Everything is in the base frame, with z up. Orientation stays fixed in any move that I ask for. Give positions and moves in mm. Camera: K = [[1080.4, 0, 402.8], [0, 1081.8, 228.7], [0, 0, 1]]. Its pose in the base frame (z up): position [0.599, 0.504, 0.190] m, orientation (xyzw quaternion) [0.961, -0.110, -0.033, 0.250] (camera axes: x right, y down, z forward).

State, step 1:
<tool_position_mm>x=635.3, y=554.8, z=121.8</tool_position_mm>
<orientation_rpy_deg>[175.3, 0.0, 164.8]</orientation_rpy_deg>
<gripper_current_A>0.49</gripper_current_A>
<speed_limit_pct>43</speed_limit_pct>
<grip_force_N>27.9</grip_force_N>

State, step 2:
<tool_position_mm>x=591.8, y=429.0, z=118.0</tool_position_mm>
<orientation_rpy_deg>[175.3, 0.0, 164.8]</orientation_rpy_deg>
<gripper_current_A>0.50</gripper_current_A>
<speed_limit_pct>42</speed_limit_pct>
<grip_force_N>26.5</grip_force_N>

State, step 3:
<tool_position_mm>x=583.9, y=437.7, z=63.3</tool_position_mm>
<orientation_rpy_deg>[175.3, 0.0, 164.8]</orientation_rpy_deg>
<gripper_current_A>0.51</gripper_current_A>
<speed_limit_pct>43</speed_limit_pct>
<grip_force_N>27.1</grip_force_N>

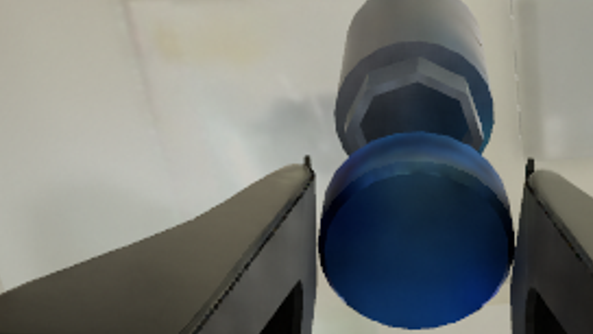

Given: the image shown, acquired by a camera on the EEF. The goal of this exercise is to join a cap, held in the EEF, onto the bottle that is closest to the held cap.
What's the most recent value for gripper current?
0.51 A

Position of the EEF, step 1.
x=635.3, y=554.8, z=121.8

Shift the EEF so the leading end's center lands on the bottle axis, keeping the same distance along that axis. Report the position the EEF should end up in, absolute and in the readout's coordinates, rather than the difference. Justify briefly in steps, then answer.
Now at x=583.9, y=437.7, z=63.3
Move by x=0.7, y=4.0, z=0.0
x: 583.9 + 0.7 = 584.6
y: 437.7 + 4.0 = 441.7
z: 63.3 + 0.0 = 63.3
Answer: x=584.6, y=441.7, z=63.3

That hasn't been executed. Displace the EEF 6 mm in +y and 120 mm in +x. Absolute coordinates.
x=703.9, y=443.7, z=63.3
